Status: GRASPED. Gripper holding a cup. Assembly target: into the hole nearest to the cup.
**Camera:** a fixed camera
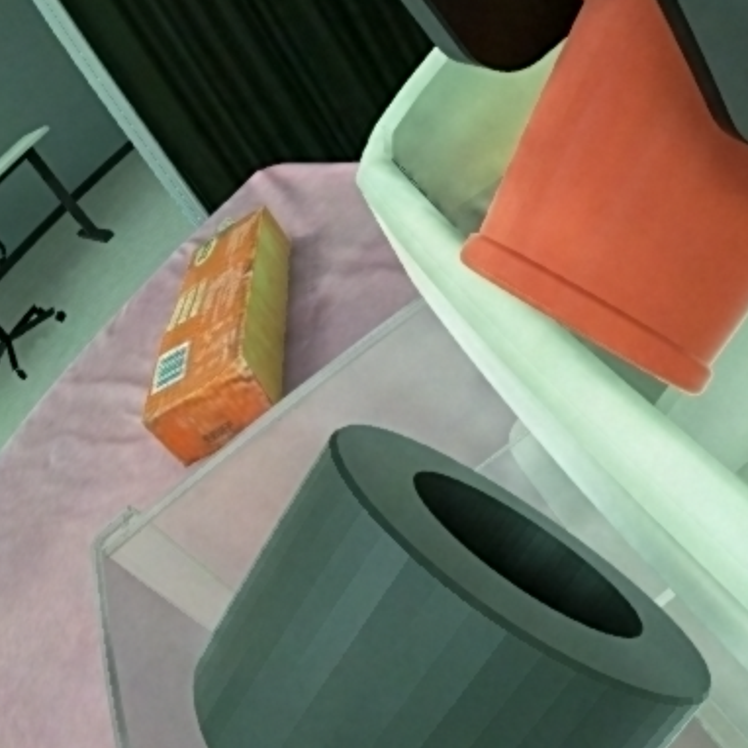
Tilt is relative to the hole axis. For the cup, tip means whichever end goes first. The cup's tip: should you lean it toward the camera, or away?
toward
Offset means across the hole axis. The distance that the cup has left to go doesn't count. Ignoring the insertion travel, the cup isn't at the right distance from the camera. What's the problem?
It's too close to the camera.
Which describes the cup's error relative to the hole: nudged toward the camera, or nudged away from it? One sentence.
It's nudged toward the camera.
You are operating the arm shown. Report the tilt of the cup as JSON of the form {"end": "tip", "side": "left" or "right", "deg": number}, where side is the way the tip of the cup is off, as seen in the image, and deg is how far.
{"end": "tip", "side": "right", "deg": 4}
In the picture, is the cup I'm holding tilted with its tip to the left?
No
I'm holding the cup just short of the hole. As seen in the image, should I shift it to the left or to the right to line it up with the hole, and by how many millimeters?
To the right, 7.5 mm
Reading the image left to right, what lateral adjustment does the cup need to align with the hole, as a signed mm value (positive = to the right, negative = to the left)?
+7.5 mm
